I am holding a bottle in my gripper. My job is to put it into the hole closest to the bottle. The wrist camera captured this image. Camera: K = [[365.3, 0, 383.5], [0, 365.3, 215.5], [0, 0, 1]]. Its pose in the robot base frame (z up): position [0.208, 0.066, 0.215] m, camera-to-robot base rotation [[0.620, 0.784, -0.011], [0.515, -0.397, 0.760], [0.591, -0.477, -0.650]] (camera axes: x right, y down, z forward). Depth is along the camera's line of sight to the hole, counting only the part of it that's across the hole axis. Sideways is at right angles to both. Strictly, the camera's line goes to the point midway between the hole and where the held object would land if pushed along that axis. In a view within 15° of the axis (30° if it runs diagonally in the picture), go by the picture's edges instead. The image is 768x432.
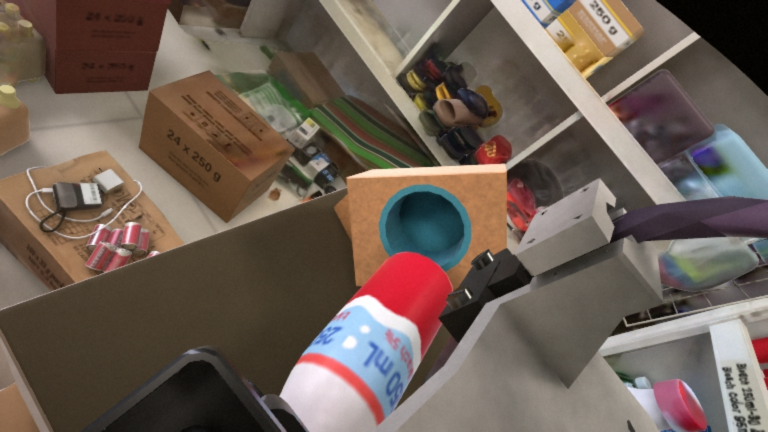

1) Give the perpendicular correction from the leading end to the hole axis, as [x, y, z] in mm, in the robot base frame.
[-21.7, 6.3, 17.8]
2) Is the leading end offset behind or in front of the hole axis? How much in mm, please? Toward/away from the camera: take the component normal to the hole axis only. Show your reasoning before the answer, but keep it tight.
Leading end at (418, 282), hole at (423, 230)
Gap along the axis ≈ 9.7 mm
Pushed straight in, it lands at (421, 276)
Its miss has a component of 39.3 px away from the viewer
Scale that way ≈ 1.54 px/mm
Offset = 39.3 / 1.54 = 25.5 mm
=> Behind, 25.5 mm
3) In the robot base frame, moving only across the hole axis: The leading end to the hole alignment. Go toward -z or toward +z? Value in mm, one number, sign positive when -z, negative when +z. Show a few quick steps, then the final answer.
Move to the right ≈ -13.2 mm, along [0.93, 0.12, 0.35]
Move away from the viewer ≈ -25.5 mm, along [0.37, -0.31, -0.88]
z: -13.2 × 0.35 + -25.5 × -0.88 = 17.8 mm
=> -17.8
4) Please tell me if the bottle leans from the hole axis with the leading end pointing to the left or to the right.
Right
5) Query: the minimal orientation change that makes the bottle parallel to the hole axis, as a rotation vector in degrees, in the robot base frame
[-21, -1, -3]
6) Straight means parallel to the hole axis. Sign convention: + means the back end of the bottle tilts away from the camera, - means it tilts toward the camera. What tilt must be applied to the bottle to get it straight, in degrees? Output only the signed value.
-21
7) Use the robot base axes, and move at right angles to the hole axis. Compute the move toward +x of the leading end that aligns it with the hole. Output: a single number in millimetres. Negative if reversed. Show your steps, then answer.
Move to the right ≈ -13.2 mm, along [0.93, 0.12, 0.35]
Move away from the viewer ≈ -25.5 mm, along [0.37, -0.31, -0.88]
x: -13.2 × 0.93 + -25.5 × 0.37 = -21.7 mm
=> -21.7
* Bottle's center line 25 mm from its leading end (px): (399, 309)
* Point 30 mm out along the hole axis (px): (412, 245)
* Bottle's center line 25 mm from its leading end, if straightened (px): (409, 300)
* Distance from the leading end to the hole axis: 28.8 mm
